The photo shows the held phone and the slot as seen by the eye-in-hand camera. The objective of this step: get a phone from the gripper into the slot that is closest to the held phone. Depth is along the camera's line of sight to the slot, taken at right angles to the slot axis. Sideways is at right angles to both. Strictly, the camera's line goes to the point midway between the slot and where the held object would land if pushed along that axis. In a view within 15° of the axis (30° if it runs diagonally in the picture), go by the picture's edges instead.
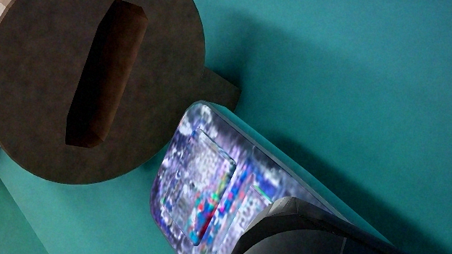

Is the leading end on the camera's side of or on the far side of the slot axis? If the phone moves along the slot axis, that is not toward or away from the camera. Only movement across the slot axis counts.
far side
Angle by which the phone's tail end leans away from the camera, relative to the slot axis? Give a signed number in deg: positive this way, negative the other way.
-5
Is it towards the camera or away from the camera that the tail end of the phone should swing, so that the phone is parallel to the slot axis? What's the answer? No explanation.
away
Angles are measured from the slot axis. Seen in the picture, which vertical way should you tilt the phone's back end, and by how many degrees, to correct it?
Up, 5°
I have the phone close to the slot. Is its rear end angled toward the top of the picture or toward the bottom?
Bottom
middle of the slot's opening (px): (105, 77)
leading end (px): (176, 151)
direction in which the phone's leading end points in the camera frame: [-0.41, -0.46, 0.79]
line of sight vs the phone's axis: 38°
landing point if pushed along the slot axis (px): (155, 134)
